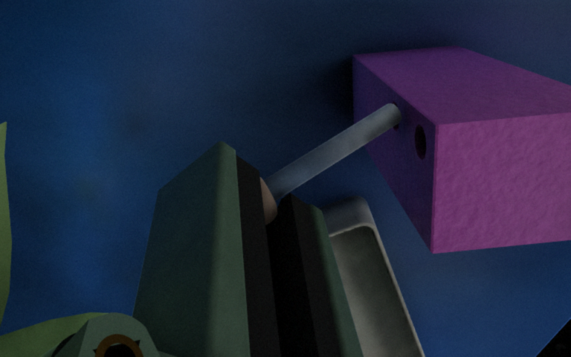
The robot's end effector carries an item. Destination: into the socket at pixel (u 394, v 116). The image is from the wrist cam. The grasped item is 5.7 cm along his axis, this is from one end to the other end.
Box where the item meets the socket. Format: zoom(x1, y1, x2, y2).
zoom(260, 0, 440, 180)
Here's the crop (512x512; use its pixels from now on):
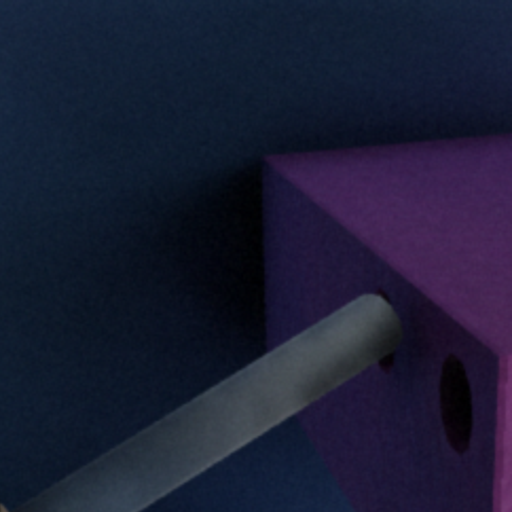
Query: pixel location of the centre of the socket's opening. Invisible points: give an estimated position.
(383,331)
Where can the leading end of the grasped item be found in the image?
(387,317)
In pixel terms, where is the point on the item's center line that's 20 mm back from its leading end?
(211,423)
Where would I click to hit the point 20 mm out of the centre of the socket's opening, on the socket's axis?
(186,349)
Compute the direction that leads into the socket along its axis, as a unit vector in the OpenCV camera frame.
[1.00, -0.10, 0.02]
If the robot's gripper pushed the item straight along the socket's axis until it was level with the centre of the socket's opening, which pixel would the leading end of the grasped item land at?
(406,315)
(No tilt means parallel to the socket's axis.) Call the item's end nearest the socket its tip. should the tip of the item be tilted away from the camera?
no
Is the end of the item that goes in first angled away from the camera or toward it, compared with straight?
away
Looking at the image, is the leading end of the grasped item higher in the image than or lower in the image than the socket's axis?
Higher
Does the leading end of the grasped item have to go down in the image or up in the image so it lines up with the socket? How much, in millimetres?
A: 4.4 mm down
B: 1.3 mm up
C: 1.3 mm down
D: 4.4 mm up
C
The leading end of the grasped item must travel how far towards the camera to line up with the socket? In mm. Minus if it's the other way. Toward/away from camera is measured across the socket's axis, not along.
-9.0
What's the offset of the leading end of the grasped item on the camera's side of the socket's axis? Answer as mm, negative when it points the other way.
9.0
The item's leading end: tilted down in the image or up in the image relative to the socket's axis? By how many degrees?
23.9 deg up
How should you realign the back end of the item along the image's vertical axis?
Tilt it up
